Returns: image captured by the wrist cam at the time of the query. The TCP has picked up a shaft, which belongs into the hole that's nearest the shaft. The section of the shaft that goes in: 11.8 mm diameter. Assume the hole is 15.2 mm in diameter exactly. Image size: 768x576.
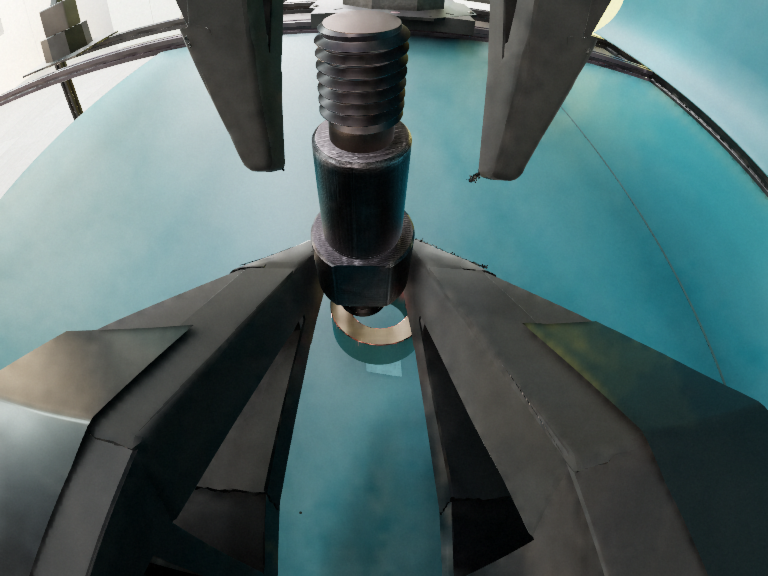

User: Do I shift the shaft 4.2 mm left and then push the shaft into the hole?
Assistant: Not yet. That move goes the wrong way. Tilt the shaft's tail end 7 degrees away from the camera, pivoting on its leading end. Shift the shaft 4.2 mm right. Then guide it straight in.
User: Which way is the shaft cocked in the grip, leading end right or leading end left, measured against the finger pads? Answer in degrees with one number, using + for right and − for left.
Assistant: 0
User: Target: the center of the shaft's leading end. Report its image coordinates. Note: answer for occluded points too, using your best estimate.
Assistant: [362, 298]
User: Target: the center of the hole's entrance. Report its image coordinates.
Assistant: [379, 302]
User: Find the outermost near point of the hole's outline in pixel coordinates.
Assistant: [379, 328]
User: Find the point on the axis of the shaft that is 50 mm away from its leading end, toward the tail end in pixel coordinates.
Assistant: [360, 126]
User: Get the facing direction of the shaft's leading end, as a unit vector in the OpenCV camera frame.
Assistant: [-0.04, 0.52, 0.85]
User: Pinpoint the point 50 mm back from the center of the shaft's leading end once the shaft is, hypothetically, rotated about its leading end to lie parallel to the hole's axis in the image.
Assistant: [362, 107]
